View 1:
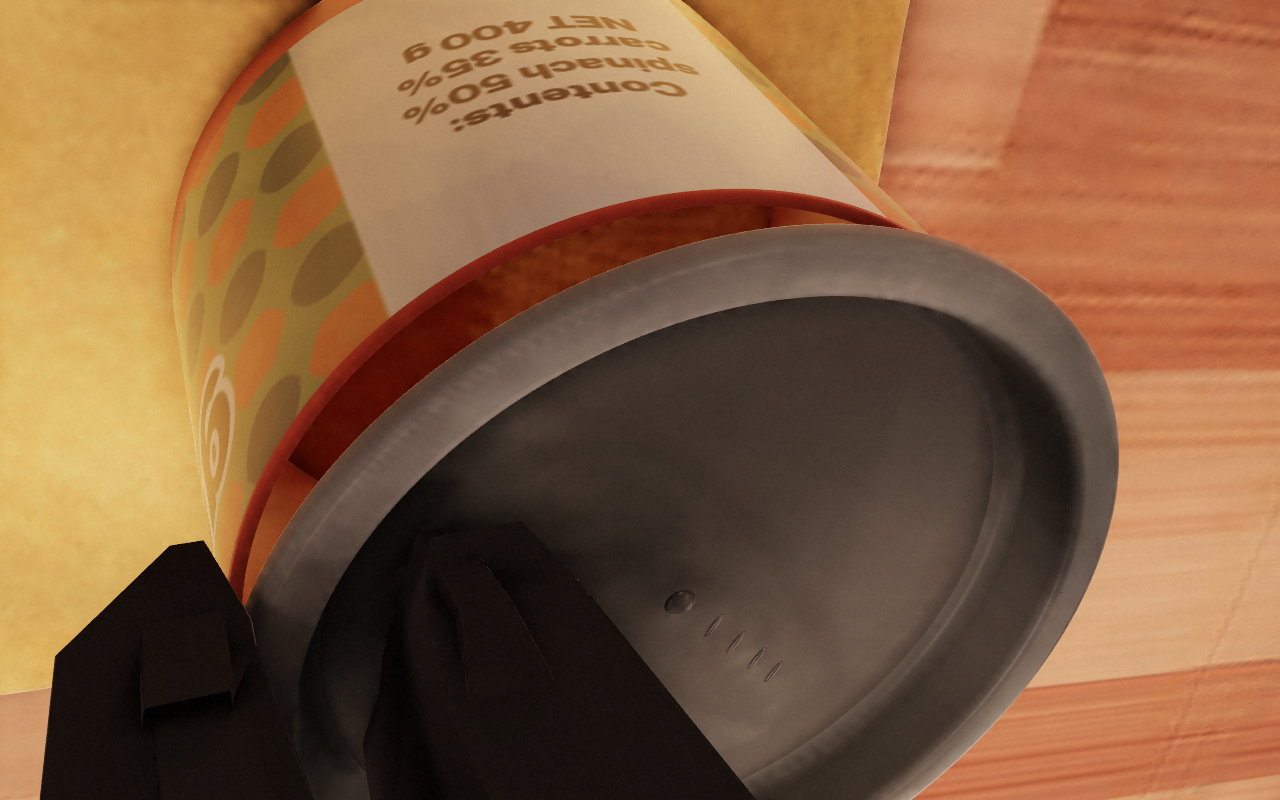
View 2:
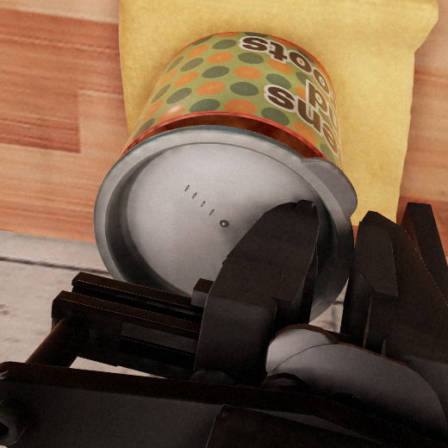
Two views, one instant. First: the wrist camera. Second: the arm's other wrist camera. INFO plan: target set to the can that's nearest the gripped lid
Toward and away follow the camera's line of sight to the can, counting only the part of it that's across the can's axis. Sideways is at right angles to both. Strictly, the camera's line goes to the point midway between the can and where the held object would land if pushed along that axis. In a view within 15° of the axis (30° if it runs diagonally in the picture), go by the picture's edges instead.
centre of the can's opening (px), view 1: (660, 575)
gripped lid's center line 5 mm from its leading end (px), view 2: (221, 240)
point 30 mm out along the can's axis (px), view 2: (208, 312)
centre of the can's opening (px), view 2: (226, 213)
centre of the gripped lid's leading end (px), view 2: (225, 226)
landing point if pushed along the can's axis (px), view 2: (227, 217)

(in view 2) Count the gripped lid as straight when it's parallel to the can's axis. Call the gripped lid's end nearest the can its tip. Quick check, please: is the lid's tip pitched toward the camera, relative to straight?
No

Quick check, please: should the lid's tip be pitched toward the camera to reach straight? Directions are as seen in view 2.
Yes
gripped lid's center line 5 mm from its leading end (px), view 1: (703, 633)
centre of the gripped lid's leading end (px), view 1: (676, 586)
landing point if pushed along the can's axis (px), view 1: (662, 558)

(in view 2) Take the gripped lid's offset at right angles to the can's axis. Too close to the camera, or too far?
Too far.

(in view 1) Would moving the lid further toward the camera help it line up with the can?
No

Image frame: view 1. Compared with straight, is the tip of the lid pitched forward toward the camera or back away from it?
The tip is pitched forward toward the camera.
